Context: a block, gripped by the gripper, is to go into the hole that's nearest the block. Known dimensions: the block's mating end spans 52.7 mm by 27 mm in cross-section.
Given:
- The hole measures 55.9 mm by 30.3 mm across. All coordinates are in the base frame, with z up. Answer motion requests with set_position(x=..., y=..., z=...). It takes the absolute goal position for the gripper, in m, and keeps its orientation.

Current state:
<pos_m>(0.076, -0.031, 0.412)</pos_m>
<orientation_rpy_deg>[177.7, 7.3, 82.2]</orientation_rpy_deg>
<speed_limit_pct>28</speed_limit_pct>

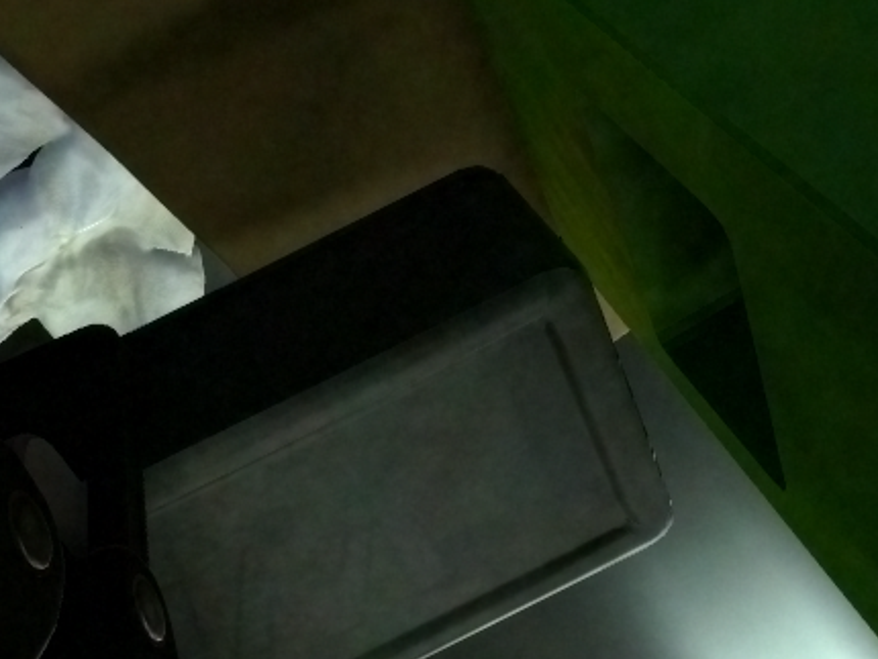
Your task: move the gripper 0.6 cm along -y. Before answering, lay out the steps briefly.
Now at (0.076, -0.031, 0.412)
Move by (0.000, -0.006, 0.000)
x: 0.076 + 0.000 = 0.076
y: -0.031 - 0.006 = -0.037
z: 0.412 + 0.000 = 0.412
=> set_position(x=0.076, y=-0.037, z=0.412)
